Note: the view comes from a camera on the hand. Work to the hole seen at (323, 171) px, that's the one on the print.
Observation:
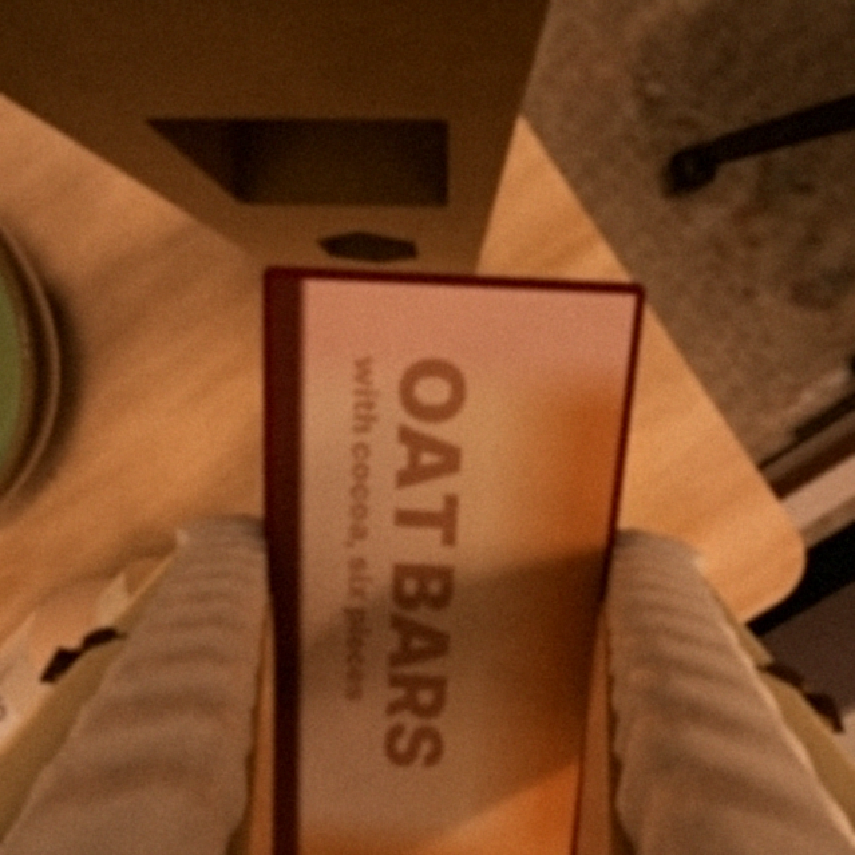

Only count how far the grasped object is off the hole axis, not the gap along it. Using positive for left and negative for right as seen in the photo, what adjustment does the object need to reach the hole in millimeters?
+28.2 mm
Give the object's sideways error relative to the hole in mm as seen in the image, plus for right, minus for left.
+28.2 mm
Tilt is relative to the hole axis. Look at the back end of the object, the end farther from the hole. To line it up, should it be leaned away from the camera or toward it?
Toward it
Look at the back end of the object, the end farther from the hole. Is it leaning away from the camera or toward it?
Away
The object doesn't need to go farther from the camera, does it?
Yes, it does.
